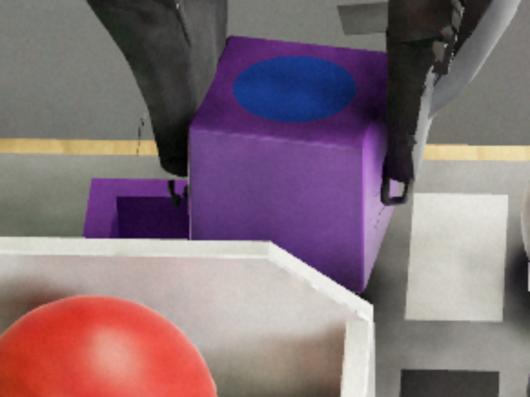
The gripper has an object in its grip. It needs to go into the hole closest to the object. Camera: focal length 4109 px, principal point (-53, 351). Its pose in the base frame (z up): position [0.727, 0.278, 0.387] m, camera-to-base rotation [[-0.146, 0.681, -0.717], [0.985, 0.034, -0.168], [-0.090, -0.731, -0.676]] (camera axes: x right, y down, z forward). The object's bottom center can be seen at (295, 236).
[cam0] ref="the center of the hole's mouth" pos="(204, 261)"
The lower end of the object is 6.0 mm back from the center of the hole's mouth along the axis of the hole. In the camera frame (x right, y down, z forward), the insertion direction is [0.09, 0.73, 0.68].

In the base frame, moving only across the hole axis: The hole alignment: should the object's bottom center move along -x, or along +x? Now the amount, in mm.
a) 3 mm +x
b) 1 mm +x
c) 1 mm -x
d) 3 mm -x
c
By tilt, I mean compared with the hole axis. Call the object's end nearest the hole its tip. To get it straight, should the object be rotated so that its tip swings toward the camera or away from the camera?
Away from the camera
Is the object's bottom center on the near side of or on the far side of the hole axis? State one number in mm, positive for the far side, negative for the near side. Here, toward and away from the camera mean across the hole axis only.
-3
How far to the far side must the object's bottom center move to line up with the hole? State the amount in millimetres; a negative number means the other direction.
+3
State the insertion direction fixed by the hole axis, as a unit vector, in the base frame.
[0.00, 0.00, -1.00]
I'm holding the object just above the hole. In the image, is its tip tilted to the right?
No
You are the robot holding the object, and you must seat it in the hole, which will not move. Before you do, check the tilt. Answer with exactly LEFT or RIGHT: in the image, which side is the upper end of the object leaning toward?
RIGHT
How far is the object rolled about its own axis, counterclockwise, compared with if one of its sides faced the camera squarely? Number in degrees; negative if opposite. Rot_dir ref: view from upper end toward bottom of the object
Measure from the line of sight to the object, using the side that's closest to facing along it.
-12
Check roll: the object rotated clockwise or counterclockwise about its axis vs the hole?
clockwise
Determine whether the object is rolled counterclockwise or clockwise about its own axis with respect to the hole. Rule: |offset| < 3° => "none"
clockwise
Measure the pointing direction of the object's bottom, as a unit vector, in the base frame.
[0.12, -0.02, -0.99]
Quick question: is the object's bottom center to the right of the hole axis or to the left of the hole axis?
right
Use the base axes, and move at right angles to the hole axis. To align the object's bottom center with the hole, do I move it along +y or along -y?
-y
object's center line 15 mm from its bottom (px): (294, 136)
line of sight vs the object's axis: 55°
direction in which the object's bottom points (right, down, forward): [0.05, 0.80, 0.59]
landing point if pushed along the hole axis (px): (296, 271)
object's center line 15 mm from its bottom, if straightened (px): (291, 144)
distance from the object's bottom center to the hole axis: 12 mm
